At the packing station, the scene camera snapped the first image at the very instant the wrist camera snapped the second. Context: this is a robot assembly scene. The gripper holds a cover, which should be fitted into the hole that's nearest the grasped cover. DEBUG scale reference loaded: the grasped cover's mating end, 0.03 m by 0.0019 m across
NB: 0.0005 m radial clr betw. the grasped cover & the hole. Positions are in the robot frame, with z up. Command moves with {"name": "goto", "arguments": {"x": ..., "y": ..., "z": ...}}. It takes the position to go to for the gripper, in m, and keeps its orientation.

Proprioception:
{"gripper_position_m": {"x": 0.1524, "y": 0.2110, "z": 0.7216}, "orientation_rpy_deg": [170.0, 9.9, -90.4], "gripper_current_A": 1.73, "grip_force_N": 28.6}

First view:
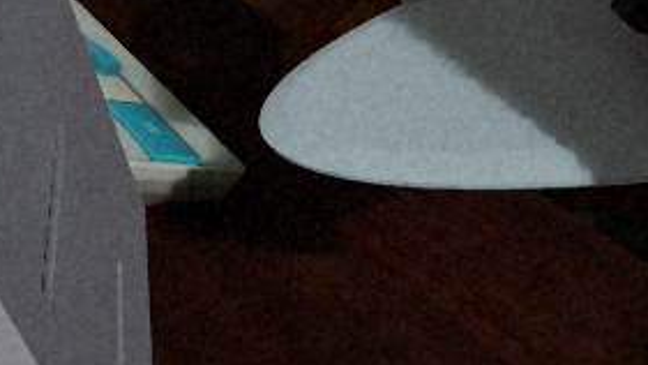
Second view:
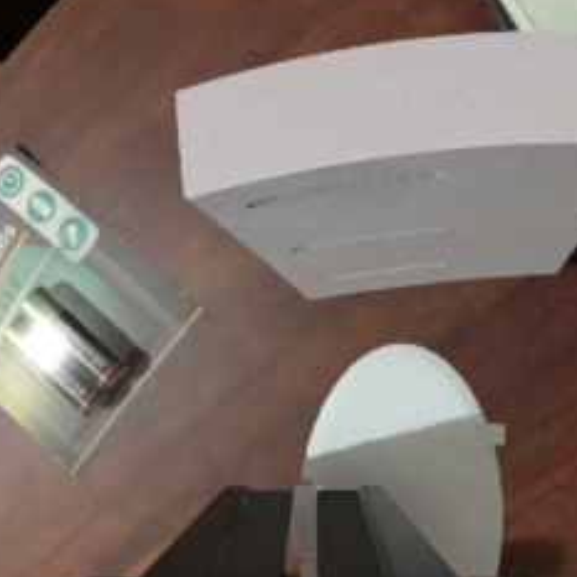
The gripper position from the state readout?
{"x": 0.1524, "y": 0.2110, "z": 0.7216}
